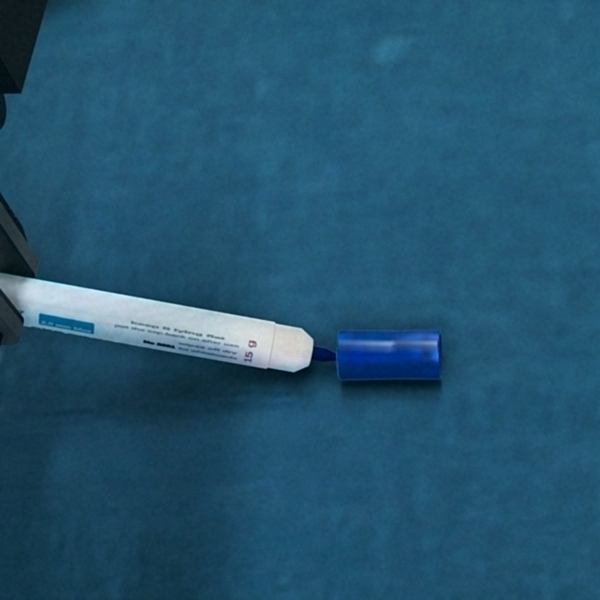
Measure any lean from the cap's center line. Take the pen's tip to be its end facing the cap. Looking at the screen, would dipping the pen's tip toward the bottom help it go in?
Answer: No

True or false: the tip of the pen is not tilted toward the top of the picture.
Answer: True

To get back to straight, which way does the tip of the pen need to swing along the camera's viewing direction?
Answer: Toward the camera

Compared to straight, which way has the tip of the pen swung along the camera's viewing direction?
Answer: Away from the camera

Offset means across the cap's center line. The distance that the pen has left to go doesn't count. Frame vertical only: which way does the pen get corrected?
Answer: Toward the top

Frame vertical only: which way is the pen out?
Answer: Toward the bottom

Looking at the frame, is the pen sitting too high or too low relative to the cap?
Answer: Too low
